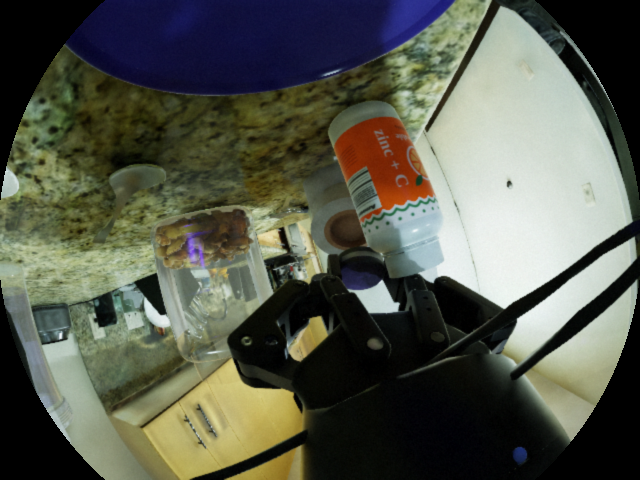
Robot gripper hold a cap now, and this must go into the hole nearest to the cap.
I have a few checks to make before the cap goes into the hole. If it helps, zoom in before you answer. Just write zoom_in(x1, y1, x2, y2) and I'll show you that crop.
zoom_in(310, 180, 420, 290)
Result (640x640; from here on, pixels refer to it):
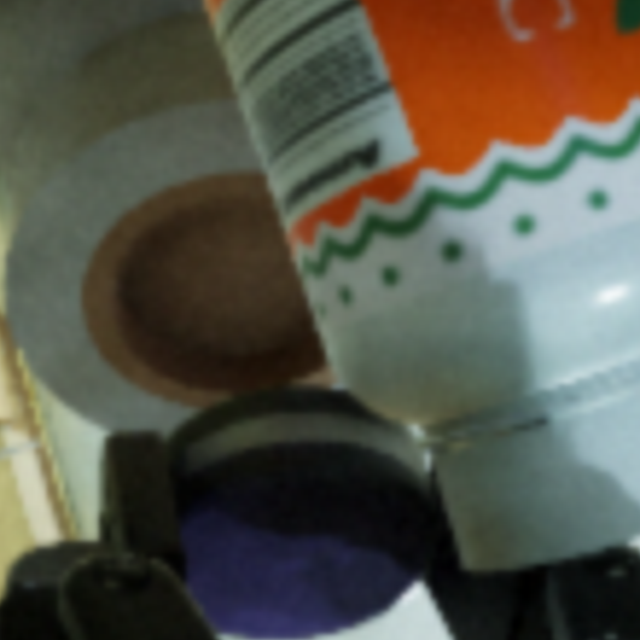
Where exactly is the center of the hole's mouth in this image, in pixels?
(241, 301)
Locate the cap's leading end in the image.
(285, 481)
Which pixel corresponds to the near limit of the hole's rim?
(228, 197)
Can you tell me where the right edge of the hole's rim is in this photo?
(372, 286)
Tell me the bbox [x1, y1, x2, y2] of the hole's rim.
[110, 196, 371, 392]
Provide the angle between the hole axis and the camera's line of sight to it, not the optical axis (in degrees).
42.2
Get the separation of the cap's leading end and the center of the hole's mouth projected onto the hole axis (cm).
3.17
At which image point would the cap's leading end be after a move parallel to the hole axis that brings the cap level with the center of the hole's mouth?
(267, 326)
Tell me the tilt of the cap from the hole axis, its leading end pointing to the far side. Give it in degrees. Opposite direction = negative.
-0.7
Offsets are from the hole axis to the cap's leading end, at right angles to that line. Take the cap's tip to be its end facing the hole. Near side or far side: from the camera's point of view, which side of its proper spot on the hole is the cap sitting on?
Far side
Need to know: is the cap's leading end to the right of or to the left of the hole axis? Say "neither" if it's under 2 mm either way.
right
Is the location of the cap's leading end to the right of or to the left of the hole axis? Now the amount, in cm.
0.36 cm right
